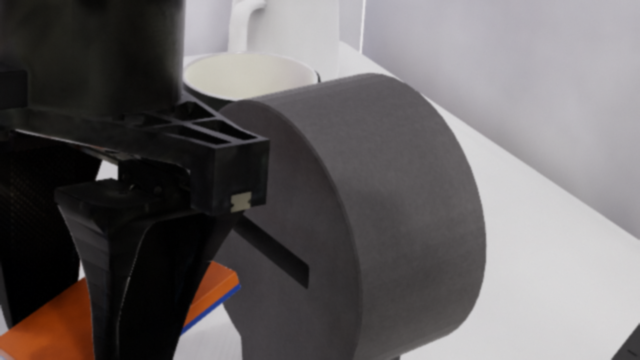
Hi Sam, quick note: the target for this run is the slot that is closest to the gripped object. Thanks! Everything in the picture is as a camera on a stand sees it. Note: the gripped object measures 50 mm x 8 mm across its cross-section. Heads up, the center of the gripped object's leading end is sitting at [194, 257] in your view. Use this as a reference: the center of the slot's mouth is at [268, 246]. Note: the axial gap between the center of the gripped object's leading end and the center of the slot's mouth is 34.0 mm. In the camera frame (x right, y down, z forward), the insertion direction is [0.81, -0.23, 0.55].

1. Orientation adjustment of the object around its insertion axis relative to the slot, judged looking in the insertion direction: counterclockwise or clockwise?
clockwise
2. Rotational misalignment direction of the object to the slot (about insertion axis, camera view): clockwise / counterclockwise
counterclockwise
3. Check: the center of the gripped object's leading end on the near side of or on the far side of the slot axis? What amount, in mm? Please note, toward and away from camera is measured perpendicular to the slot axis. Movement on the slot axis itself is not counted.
Near side, 6 mm
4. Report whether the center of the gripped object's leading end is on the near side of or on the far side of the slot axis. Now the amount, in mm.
Near side, 6 mm
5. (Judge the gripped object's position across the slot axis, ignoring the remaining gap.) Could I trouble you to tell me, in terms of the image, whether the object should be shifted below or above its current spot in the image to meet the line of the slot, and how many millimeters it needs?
Below, 4 mm
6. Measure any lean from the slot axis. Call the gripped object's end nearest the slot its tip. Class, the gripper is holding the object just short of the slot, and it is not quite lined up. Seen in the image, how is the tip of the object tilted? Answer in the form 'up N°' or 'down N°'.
up 18°
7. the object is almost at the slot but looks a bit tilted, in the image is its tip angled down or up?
its tip is angled up.
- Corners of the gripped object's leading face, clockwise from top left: [149, 228], [236, 270], [242, 288], [156, 245]
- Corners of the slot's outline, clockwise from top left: [232, 206], [309, 266], [308, 290], [232, 229]
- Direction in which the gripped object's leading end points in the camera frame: [0.68, -0.52, 0.52]
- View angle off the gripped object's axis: 67°
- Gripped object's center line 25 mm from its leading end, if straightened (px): [131, 277]
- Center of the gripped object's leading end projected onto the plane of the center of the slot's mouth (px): [273, 233]
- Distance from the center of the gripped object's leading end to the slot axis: 8 mm
